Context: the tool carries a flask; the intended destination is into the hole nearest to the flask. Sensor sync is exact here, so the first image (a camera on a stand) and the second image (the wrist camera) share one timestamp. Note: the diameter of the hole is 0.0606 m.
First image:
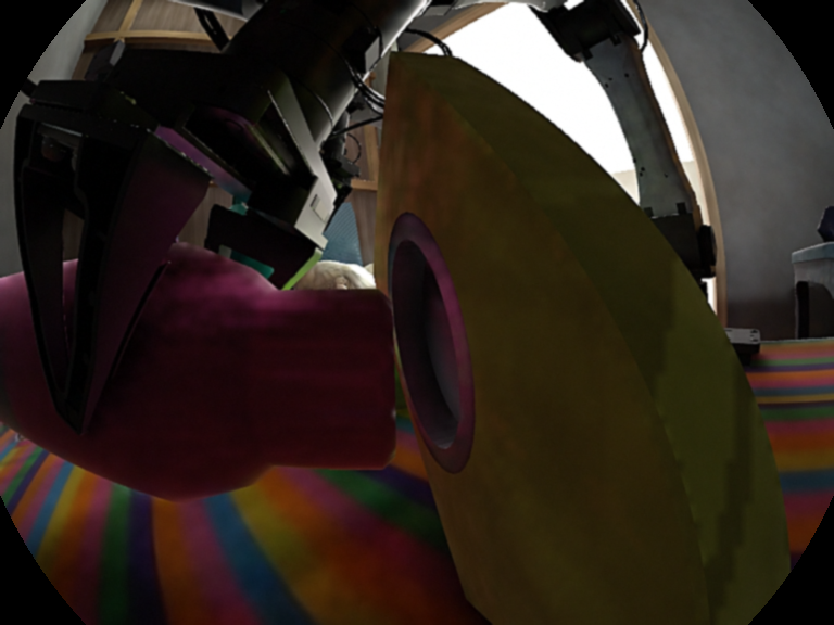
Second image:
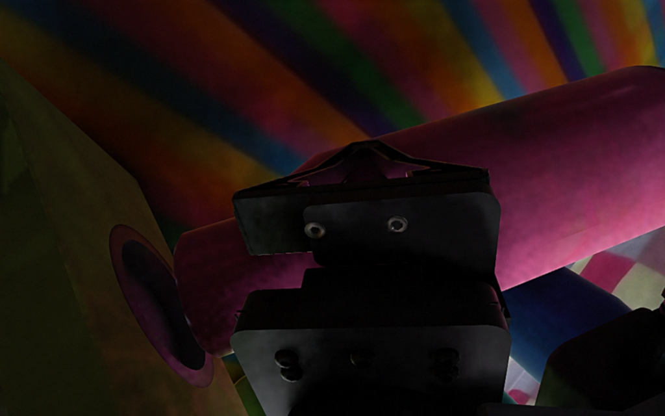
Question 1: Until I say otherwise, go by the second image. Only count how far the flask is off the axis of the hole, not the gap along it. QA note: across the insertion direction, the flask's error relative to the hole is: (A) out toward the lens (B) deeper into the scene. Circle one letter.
B
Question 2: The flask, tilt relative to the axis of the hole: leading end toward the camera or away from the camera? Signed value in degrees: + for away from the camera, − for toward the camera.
1
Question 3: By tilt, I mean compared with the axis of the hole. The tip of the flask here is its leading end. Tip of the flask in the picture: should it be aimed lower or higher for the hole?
lower
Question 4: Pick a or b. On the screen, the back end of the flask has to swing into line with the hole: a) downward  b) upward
b
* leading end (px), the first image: [391, 378]
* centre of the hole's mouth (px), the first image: [416, 345]
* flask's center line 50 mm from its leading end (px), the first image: [250, 377]
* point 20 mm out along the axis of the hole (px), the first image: [348, 358]
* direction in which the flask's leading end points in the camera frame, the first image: [0.99, -0.01, 0.11]
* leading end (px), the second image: [194, 296]
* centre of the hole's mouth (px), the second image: [167, 302]
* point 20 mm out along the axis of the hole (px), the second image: [211, 277]
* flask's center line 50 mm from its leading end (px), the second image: [296, 261]
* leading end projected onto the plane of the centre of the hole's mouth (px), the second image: [181, 304]
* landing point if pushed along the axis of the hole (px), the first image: [410, 374]
